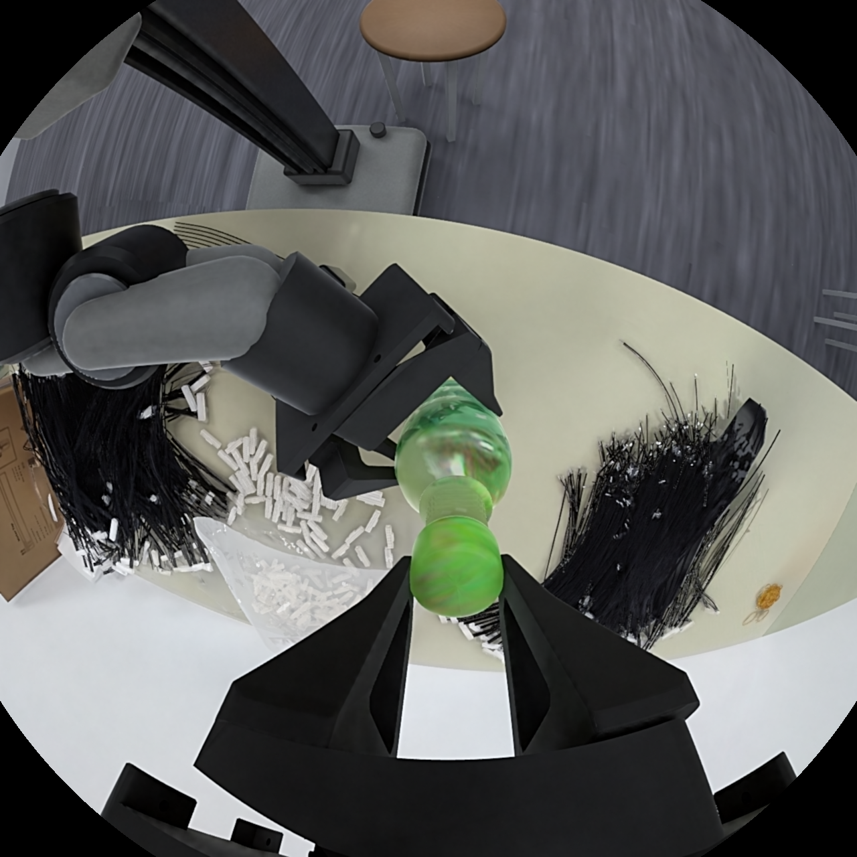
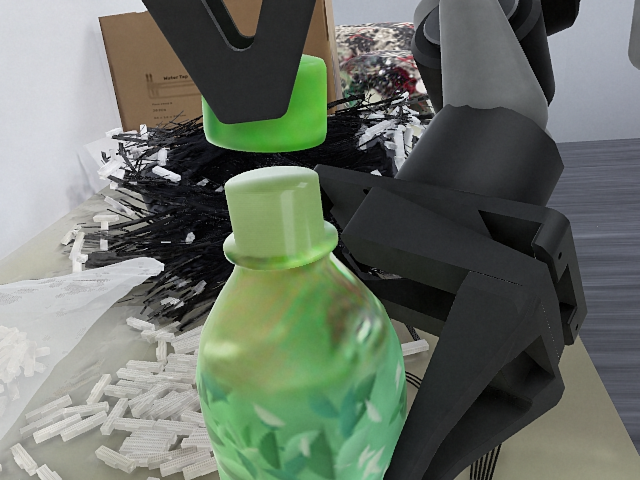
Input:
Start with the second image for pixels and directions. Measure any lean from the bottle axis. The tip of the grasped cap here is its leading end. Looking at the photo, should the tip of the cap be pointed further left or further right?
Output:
It should be pointed further right.
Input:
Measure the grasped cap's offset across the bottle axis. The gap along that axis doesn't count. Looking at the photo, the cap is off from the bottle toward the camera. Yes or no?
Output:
No
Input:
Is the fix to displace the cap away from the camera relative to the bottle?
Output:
No
